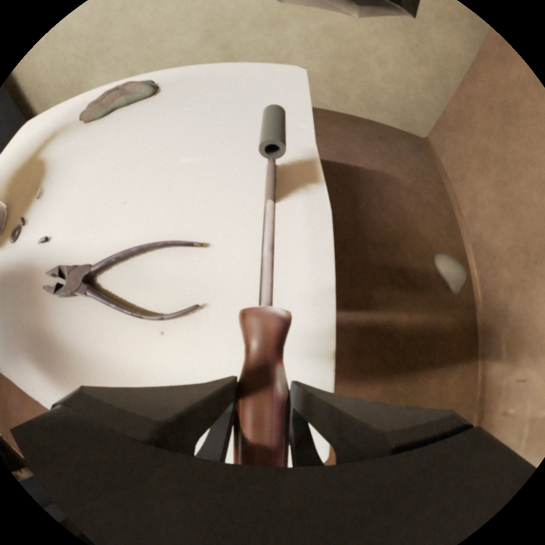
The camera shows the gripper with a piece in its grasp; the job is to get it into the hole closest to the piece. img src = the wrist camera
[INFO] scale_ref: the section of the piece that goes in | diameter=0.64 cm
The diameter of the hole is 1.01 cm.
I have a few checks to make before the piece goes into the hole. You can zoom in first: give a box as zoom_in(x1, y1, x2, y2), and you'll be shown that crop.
zoom_in(220, 120, 320, 220)
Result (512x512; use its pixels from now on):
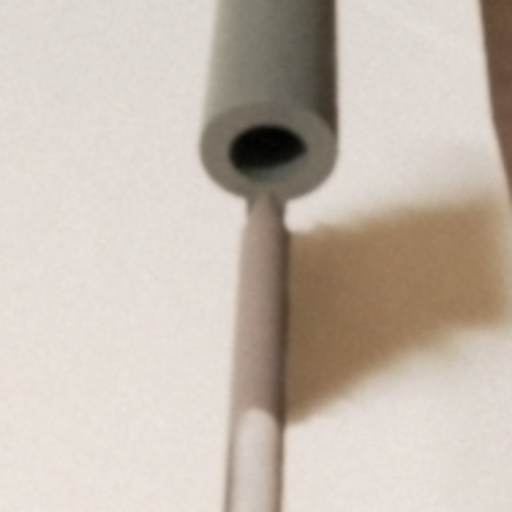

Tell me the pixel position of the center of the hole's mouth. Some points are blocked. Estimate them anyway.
[268, 154]

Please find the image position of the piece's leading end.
[267, 196]

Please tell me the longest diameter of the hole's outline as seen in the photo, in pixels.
80

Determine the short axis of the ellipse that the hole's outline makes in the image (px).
59

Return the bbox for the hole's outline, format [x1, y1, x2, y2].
[228, 124, 308, 183]

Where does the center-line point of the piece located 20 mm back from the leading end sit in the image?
[262, 302]

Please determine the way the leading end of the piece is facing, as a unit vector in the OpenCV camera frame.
[0.03, -0.93, 0.36]

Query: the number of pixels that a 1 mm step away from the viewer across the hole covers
5.8

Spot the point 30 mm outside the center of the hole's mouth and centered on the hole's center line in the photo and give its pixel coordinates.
[259, 321]

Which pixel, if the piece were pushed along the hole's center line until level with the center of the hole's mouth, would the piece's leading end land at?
[268, 175]

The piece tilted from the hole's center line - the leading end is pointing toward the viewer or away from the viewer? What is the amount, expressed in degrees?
2 degrees away

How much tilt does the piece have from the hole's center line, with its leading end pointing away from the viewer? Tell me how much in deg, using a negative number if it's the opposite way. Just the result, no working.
2

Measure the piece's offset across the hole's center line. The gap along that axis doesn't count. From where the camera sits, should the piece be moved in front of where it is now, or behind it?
in front

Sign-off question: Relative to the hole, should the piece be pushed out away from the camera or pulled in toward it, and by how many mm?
In toward the camera, 3.7 mm
